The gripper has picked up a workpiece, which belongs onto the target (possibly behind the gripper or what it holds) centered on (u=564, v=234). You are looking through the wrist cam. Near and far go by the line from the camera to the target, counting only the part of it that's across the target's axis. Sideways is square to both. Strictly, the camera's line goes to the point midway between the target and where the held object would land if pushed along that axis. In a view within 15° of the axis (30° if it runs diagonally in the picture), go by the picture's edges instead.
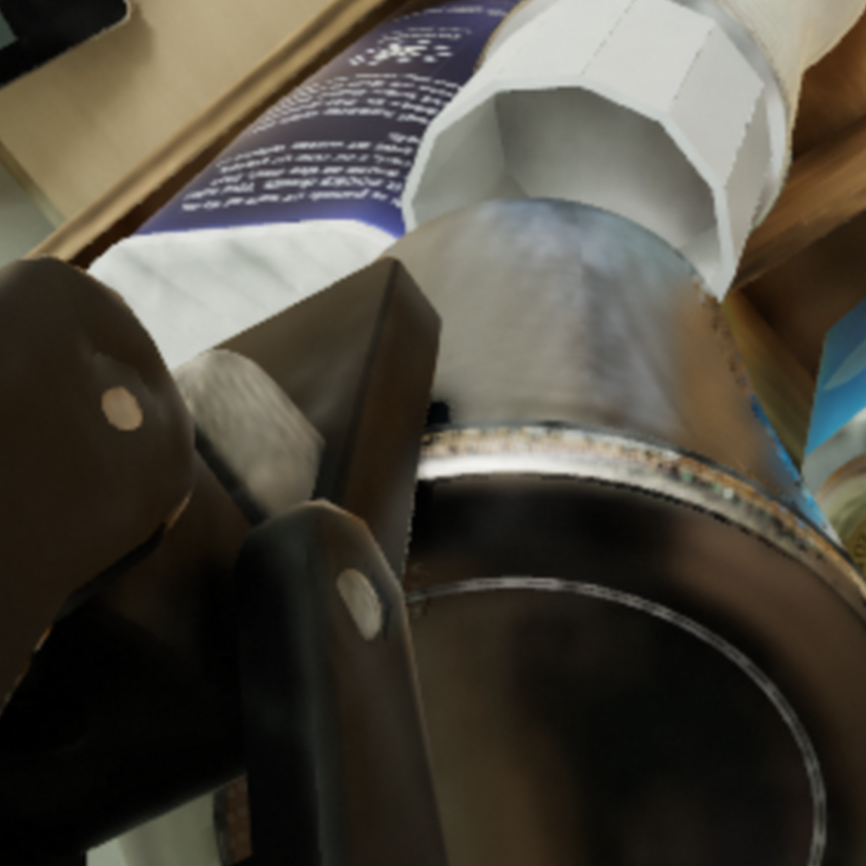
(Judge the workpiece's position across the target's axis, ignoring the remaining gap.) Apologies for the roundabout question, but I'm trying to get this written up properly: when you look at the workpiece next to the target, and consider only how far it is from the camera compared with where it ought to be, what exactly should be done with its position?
Move it closer to the camera
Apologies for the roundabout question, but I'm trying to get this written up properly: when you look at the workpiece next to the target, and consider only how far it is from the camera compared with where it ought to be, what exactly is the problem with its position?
It's too far from the camera
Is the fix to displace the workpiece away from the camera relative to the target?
No
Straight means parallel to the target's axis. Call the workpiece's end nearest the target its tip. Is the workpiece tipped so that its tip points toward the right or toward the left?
Its tip points toward the left.
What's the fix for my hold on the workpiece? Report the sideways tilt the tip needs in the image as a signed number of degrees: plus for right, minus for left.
13.5°
